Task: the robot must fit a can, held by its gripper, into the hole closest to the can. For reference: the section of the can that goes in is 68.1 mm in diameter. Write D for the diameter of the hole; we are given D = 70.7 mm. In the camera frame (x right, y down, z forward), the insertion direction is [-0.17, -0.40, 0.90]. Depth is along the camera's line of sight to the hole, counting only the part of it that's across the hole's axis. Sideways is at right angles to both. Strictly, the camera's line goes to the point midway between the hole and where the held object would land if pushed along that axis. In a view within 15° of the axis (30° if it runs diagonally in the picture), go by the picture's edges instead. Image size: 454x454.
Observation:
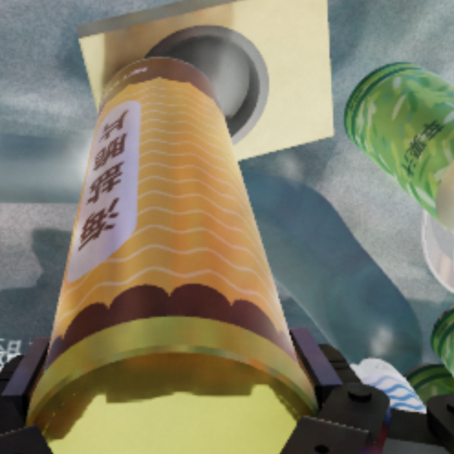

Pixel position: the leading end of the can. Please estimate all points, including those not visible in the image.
(159, 114)

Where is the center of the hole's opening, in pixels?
(201, 94)

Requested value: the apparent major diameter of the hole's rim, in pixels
123

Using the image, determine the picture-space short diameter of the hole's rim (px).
109

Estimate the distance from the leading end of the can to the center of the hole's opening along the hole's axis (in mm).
9.9

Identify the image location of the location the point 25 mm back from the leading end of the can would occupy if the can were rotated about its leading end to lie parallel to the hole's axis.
(168, 134)

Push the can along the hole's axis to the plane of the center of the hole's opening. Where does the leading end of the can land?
(156, 107)

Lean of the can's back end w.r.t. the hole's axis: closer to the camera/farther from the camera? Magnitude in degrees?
6 degrees closer

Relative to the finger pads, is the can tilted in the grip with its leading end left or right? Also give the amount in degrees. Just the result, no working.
1 degree left

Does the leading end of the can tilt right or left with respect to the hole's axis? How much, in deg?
8 degrees right

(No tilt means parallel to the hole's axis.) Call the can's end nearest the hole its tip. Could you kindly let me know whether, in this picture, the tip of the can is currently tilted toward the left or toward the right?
The tip is tilted toward the right.

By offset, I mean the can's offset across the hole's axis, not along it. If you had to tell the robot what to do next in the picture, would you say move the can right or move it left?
I'd say move it right.

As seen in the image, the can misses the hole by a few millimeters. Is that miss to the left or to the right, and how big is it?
To the left, 25.7 mm
